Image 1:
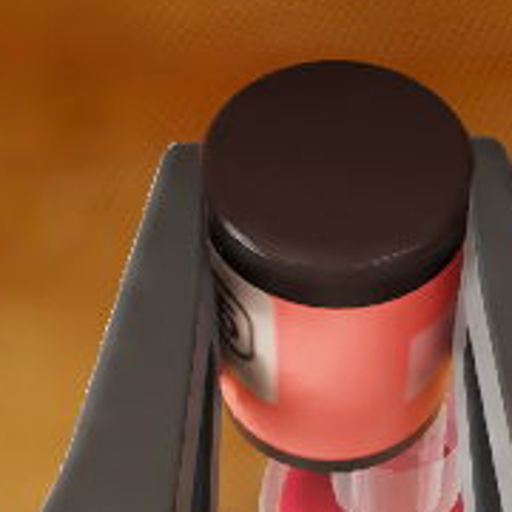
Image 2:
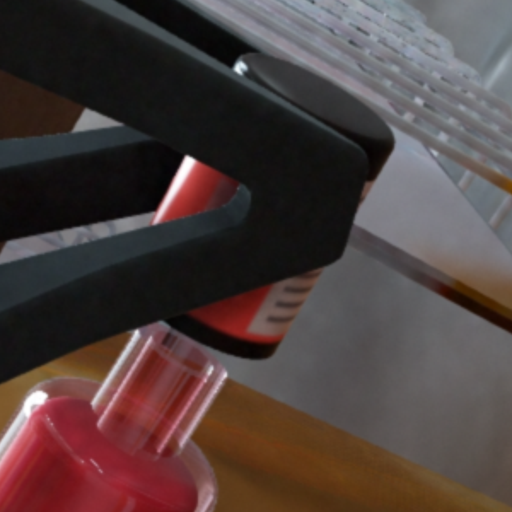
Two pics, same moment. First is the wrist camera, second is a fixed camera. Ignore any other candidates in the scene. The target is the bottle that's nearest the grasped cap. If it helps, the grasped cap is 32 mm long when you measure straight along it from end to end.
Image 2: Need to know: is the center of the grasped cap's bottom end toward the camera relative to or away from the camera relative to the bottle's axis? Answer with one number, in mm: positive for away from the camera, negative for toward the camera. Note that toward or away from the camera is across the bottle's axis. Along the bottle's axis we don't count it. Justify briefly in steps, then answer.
Image 2: leading end at [200, 310], bottle at [182, 351]
Image 1: leading end at [333, 372], bottle at [399, 413]
Let g be the gap along the axis, d the offset away from image 2's camera, and s the offset to the right in image 2
s ≈ -0.9 mm
In image 2 it looks 5.5 mm out along the axis: 0.95 g + 0.3 d = 5.5
In image 1 it looks -6.4 mm across the axis (right is positive): -0.92 d + 0.39 s = -6.4
Solving: g = 3.7 mm, d = 6.6 mm
So: 6.6
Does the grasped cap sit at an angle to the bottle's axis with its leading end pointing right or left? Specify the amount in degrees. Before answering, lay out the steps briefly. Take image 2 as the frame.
Leading end at [200, 310]
30 mm back along its center line: [313, 108]
If it were straight, that would be at [324, 112]
The difference has a component of 11.5 px left
At about 8.15 px/mm, that's 11.5 / 8.15 = 1.4 mm
Its upper end leans asin(1.4 / 30) = 3° that way, so its leading end points right
So: 3° right
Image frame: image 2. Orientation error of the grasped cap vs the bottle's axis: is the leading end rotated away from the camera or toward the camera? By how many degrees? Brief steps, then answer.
Leading end at [200, 310]
30 mm back along its center line: [313, 108]
If it were straight, that would be at [324, 112]
The difference has a component of 2.0 px toward the camera
At about 1.47 px/mm, that's 2.0 / 1.47 = 1.4 mm
Its upper end leans asin(1.4 / 30) = 3° that way, so its leading end points away from the camera
So: 3° away
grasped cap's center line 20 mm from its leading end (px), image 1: [336, 244]
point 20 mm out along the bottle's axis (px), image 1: [405, 280]
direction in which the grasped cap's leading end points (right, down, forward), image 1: [-0.08, 0.61, 0.79]
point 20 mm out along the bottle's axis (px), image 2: [265, 218]
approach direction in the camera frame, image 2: [-0.51, 0.82, 0.26]
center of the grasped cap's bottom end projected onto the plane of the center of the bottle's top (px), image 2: [185, 334]
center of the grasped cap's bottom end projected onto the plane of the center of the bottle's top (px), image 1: [333, 394]
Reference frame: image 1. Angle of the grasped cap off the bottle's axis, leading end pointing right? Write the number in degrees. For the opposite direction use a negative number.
-1
